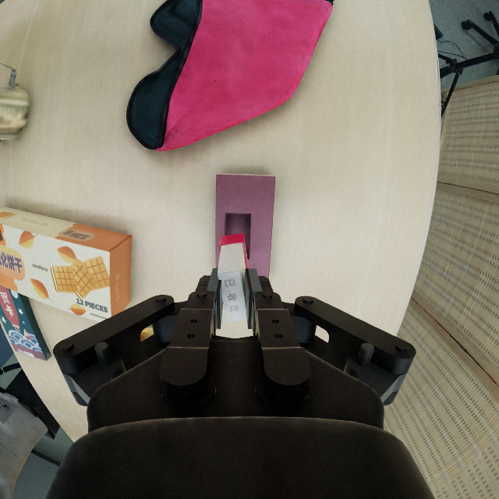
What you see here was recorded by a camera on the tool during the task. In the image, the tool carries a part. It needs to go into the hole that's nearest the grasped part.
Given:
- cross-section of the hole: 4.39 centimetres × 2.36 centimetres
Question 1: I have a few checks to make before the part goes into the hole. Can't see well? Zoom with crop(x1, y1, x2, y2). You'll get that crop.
crop(180, 180, 310, 310)
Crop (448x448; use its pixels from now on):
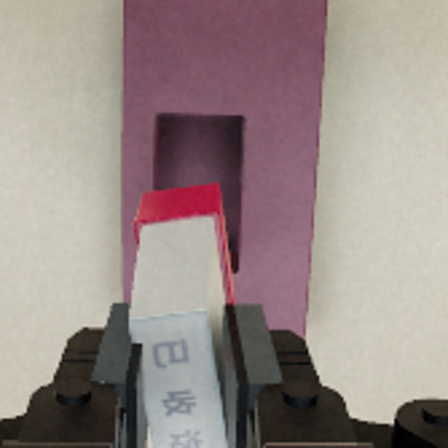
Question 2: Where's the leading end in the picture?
(192, 265)
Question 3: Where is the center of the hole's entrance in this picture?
(197, 195)
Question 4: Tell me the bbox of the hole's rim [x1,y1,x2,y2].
[152, 113, 245, 273]
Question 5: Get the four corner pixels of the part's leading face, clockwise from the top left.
(141, 192), (219, 182), (240, 334), (167, 343)
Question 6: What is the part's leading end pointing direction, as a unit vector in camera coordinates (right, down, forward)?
[-0.03, -0.32, 0.95]
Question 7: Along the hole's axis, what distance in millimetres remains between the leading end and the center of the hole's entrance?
Unclear from this far: probably 29 to 53 mm. A closer look would help.
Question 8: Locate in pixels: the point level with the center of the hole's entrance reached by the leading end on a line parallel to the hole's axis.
(194, 221)
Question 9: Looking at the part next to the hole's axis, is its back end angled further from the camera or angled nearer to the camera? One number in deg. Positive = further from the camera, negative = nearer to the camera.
-1
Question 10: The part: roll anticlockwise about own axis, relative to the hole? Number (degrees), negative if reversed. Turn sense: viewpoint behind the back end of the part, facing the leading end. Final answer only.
9
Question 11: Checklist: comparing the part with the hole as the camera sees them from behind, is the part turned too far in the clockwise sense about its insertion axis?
No
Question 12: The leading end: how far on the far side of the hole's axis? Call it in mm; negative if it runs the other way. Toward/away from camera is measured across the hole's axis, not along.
7.2
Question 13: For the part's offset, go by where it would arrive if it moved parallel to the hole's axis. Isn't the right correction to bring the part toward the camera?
Yes
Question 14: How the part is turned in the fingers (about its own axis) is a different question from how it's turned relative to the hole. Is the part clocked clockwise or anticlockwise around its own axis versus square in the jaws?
anticlockwise
